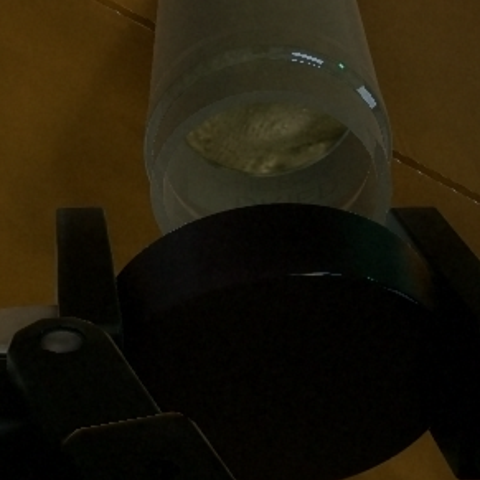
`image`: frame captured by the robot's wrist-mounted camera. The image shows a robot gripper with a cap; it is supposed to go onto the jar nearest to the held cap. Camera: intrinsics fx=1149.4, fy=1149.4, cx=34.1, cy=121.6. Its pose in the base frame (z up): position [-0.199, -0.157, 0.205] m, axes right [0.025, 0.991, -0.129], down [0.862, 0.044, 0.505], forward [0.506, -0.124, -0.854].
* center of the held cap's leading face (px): (263, 322)
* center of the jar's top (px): (269, 194)
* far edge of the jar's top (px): (275, 288)
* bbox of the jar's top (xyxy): [151, 91, 392, 287]
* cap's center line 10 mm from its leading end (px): (275, 382)
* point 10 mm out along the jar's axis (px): (272, 230)
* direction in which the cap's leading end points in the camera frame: [0.00, -0.63, 0.77]
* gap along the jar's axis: 36.7 mm
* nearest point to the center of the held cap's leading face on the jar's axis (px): (281, 345)
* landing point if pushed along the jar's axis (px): (254, 172)

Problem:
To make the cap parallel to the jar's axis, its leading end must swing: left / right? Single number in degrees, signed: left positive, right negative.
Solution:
-6

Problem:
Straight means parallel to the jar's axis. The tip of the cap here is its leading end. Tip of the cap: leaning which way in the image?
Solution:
Left

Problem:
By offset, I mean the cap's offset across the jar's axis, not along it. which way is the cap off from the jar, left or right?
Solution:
left

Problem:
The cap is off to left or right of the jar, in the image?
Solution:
Left

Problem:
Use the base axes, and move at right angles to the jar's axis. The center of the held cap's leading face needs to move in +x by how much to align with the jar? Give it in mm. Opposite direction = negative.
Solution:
3.9

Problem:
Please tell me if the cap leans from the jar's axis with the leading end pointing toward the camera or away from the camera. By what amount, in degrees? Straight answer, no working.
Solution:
toward, 10°

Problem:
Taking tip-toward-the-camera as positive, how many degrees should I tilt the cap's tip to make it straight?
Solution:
-10 degrees

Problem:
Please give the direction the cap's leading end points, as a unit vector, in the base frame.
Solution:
[-0.15, -0.12, -0.98]

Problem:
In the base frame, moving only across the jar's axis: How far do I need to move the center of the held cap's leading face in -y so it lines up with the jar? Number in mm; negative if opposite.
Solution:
-2.6

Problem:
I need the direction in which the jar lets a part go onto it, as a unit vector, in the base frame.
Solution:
[0.00, 0.00, -1.00]

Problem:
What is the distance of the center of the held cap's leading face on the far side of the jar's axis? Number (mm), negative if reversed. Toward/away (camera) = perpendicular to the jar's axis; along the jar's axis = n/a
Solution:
-4.3

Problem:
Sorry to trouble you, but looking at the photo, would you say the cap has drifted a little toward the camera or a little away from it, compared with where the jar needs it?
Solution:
toward
